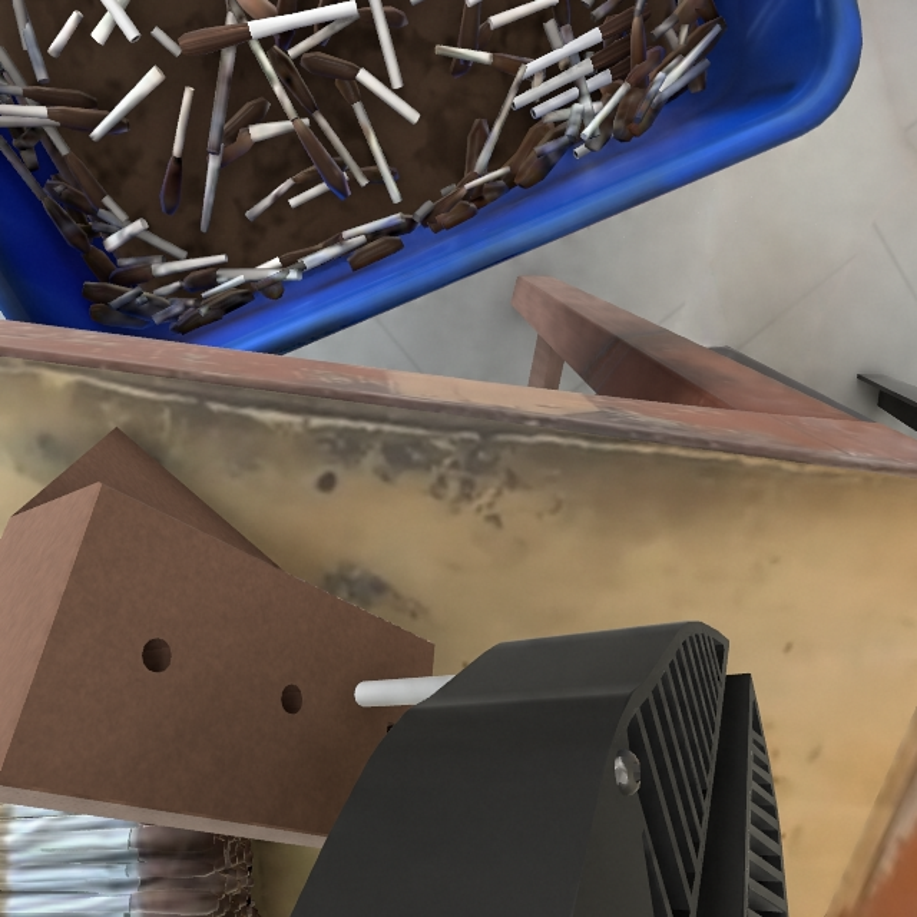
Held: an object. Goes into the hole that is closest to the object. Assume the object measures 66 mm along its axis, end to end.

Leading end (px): (362, 694)
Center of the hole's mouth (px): (291, 699)
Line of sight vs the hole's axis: 44 degrees
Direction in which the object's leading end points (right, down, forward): [-0.80, 0.22, 0.56]
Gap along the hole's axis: 22.3 mm
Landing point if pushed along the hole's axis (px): (281, 703)
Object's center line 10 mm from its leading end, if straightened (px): (402, 689)

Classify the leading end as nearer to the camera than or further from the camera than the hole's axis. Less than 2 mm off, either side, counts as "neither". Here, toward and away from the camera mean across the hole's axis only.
Nearer

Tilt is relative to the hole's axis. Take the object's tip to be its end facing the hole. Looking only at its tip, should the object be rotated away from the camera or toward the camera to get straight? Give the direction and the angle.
Toward the camera, 2°

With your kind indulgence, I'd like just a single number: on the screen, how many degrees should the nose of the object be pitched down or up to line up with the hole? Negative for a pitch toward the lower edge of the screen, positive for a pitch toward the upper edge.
-2°

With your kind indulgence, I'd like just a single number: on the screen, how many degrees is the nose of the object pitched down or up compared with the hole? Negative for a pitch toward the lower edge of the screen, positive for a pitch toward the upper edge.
+2°
